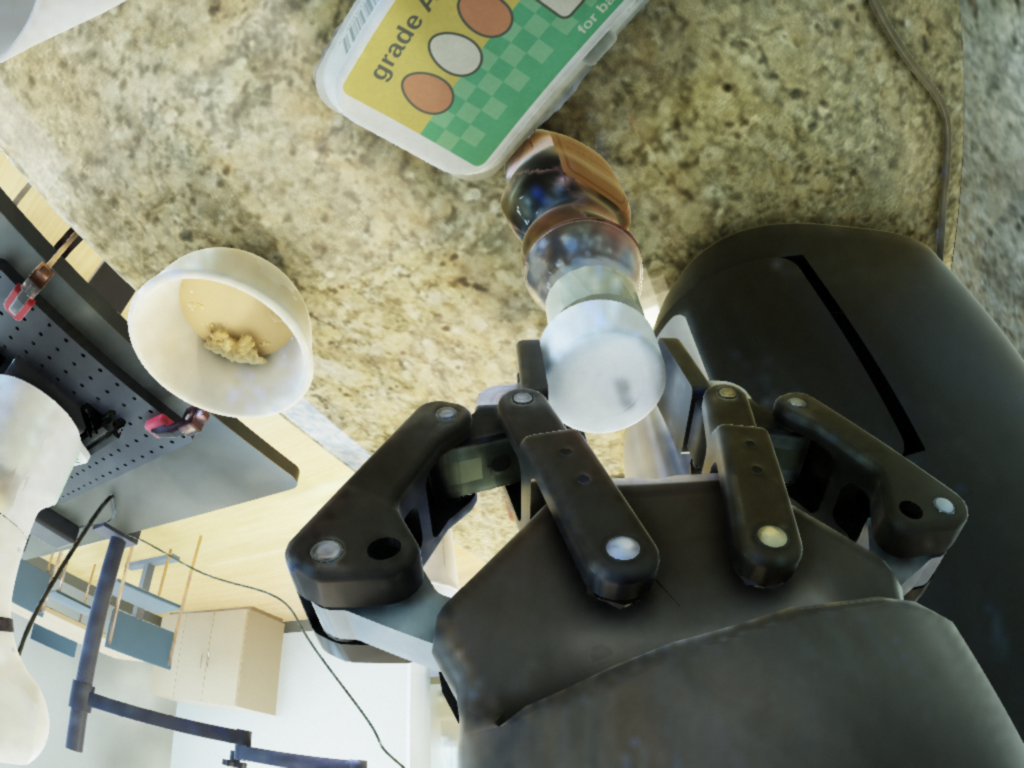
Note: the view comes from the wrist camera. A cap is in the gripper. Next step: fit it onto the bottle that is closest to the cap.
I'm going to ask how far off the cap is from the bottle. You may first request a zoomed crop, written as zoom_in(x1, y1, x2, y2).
zoom_in(480, 260, 690, 470)
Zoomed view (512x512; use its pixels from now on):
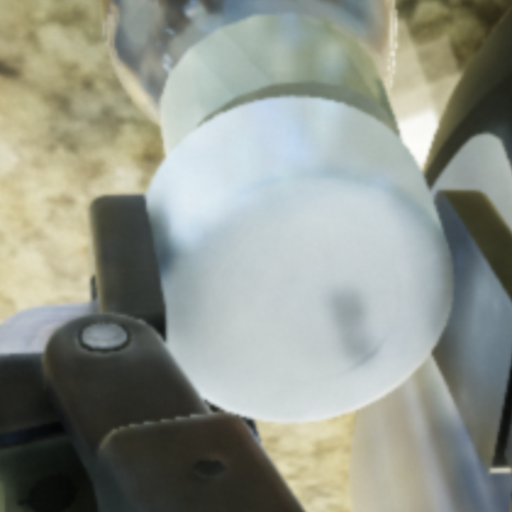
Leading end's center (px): [286, 230]
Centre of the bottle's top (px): [288, 175]
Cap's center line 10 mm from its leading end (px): [296, 268]
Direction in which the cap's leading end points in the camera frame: [0.01, -0.55, 0.83]
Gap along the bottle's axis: 13.7 mm
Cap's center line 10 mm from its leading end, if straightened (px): [298, 283]
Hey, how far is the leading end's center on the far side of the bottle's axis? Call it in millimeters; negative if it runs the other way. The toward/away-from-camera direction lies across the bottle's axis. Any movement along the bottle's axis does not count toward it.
-3.2
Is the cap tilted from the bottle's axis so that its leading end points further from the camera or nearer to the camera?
Further
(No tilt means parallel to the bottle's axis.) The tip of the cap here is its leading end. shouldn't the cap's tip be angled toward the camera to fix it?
yes
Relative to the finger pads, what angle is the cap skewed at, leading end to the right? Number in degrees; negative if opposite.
1.3
